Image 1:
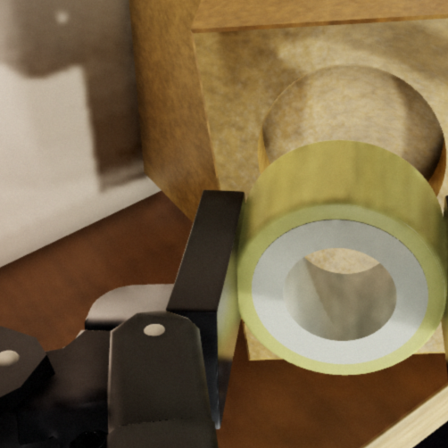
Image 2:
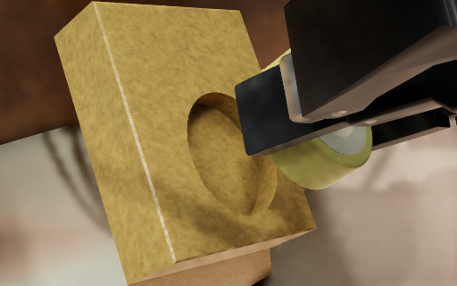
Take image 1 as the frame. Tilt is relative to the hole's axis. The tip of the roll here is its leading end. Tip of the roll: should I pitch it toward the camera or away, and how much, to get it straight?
Away, 5°

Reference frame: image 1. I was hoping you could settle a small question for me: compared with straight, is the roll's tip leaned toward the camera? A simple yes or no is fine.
Yes

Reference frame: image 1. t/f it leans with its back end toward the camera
false

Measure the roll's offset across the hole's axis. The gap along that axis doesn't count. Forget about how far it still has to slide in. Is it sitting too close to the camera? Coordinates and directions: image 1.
Yes

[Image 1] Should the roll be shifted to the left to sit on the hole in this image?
No
